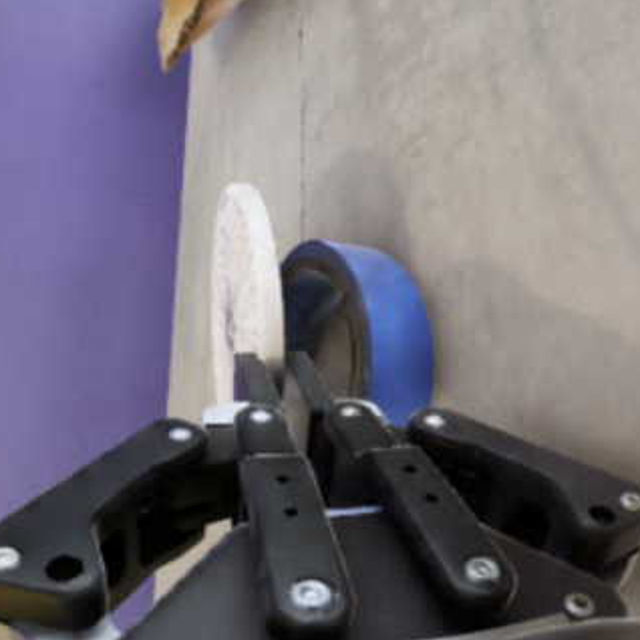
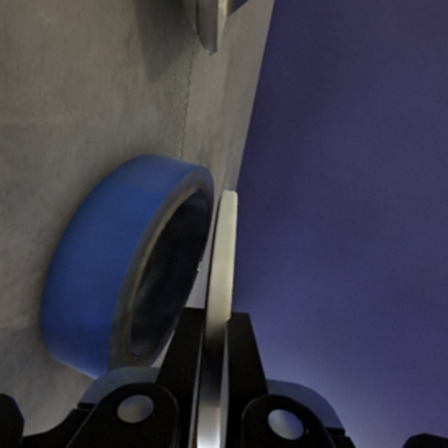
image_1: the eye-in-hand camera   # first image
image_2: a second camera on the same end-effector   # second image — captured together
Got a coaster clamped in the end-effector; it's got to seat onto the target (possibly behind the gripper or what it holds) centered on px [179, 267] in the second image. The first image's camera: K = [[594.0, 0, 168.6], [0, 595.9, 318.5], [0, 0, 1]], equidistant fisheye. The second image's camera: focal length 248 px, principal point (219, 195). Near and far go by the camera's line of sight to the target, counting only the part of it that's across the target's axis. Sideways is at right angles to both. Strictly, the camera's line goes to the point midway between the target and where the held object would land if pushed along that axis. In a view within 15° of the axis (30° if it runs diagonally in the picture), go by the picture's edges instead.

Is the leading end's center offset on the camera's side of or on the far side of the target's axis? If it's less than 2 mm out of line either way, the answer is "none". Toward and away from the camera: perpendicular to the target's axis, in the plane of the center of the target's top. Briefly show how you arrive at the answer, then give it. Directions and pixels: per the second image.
The second image: leading end at (212, 298), target at (179, 267)
The first image: leading end at (251, 329), target at (297, 370)
Let g be the gap along the axis, d the offset away from the second image's camera, and s the offset downward in the second image
s ≈ 7.6 mm
In the second image it looks 20.1 mm out along the axis: 0.96 g + 0.27 d - 0.01 s = 20.1
In the first image it looks -13.2 mm across the axis (down is positive): -0.65 d - 0.76 s = -13.2
Solving: g = 17.8 mm, d = 11.4 mm
Final answer: Far side

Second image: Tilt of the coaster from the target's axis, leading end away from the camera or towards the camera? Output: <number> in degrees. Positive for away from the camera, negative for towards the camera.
-4

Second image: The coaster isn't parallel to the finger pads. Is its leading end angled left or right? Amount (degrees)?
88 degrees left

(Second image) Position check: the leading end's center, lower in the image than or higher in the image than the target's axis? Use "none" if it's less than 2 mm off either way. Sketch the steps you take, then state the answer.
Leading end at (212, 298), target at (179, 267)
Gap along the axis ≈ 17.8 mm
Pushed straight on, it lands at (179, 285)
Its miss has a component of 17.0 px down in the image
Scale that way ≈ 2.23 px/mm
Offset = 17.0 / 2.23 = 7.6 mm
Final answer: Lower
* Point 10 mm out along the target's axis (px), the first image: (272, 368)
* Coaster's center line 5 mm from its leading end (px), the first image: (237, 330)
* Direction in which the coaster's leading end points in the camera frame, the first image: [1.00, -0.03, 0.06]
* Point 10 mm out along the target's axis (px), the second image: (199, 274)
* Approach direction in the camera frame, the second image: [-0.94, -0.26, 0.21]
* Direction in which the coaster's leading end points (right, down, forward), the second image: [-1.00, -0.08, 0.06]
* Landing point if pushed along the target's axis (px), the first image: (295, 334)
